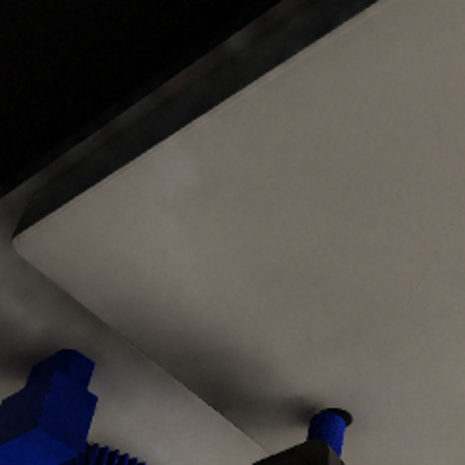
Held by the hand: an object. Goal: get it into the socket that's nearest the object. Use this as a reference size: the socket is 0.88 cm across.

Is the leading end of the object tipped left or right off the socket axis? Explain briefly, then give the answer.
Leading end at (327, 423)
10 mm back along its center line: (321, 458)
If it were straight, that would be at (327, 460)
The difference has a component of 6.1 px left
At about 4.52 px/mm, that's 6.1 / 4.52 = 1.3 mm
Its back end leans asin(1.3 / 10) = 7° that way, so its leading end points right
Answer: Right
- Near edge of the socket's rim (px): (332, 408)
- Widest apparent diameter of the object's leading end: 36 px
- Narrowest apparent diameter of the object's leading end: 22 px
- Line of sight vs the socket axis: 56°
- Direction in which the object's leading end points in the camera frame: [0.18, -0.73, 0.66]
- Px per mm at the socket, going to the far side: 2.4
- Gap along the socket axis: 1.9 mm
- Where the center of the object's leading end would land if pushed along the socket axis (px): (327, 416)
